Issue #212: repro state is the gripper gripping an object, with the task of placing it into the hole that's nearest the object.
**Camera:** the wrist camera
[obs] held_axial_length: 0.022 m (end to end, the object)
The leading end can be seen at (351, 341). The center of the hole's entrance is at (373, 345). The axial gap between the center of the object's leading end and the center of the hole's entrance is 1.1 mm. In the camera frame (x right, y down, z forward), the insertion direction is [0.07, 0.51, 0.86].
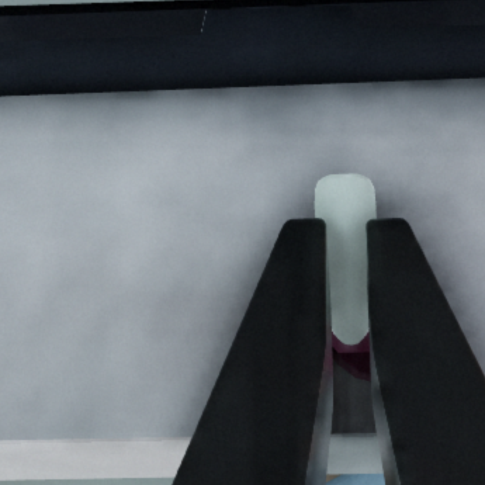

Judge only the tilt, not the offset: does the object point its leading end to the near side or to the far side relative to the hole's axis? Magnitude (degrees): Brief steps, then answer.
If it were straight, the object would be seen about 20° from end-on
It's seen about 44° from end-on
Its tail end leans 44 - 20 = 24° to the far side, so its leading end points to the near side
=> 24° to the near side
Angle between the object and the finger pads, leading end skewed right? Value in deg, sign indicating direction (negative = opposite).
0
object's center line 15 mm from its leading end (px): (346, 231)
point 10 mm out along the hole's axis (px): (373, 311)
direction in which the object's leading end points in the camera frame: [0.06, 0.82, 0.57]
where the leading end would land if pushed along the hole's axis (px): (351, 345)
